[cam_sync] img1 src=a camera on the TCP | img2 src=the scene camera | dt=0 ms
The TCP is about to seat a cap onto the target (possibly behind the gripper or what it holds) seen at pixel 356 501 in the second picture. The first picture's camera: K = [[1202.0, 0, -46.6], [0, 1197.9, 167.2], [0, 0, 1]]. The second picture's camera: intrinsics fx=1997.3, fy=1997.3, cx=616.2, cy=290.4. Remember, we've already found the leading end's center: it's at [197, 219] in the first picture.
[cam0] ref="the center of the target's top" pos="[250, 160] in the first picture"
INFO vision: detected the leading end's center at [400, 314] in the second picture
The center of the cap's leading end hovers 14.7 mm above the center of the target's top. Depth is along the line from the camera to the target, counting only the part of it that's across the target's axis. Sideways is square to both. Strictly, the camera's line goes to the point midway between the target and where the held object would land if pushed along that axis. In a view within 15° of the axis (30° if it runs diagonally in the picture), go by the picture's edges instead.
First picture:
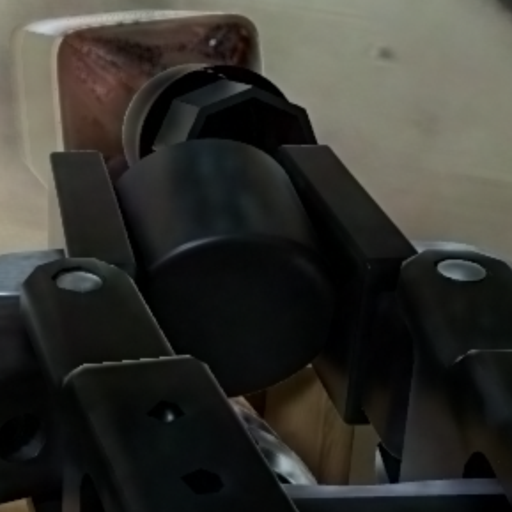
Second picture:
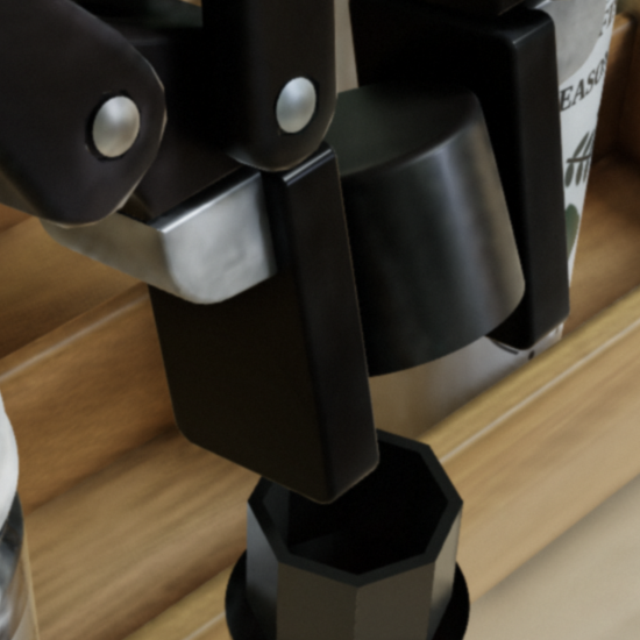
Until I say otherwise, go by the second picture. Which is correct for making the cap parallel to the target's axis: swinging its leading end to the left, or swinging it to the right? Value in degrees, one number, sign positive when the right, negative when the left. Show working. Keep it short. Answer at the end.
Leading end at [400, 314]
20 mm back along its center line: [343, 133]
If it were straight, that would be at [413, 163]
The difference has a component of 73.1 px to the left
At about 10.57 px/mm, that's 73.1 / 10.57 = 6.9 mm
Its back end leans asin(6.9 / 20) = 20° that way, so its leading end points to the right
So: -20
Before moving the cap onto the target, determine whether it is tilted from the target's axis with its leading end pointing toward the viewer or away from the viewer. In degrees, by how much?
20° toward
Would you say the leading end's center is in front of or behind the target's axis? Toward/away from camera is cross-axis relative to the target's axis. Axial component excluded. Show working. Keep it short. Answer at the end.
The second picture: leading end at [400, 314], target at [356, 501]
The first picture: leading end at [197, 219], target at [250, 160]
Let g be the gap along the axis, d the offset away from the second picture's camera, and s the offset to the right in the second picture
s ≈ 2.9 mm
In the second picture it looks 19.0 mm out along the axis: 0.64 g + 0.77 d - 0.01 s = 19.0
In the first picture it looks 9.8 mm across the axis (down is positive): 0.89 d - 0.45 s = 9.8
Solving: g = 14.7 mm, d = 12.5 mm
So: Behind
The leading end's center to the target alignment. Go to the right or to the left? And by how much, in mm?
2.9 mm left
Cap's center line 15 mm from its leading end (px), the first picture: [220, 295]
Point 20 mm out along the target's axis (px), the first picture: [297, 181]
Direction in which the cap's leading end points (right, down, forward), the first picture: [-0.03, -0.59, 0.81]
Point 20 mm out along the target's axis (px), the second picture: [366, 364]
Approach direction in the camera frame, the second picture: [-0.14, 0.72, 0.68]
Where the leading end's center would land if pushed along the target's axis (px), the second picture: [391, 412]
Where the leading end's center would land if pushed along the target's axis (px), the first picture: [171, 200]
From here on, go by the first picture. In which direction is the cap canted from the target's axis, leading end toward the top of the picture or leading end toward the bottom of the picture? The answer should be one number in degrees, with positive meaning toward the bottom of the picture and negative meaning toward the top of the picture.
-25
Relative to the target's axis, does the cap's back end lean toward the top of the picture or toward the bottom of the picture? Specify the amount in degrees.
25° down
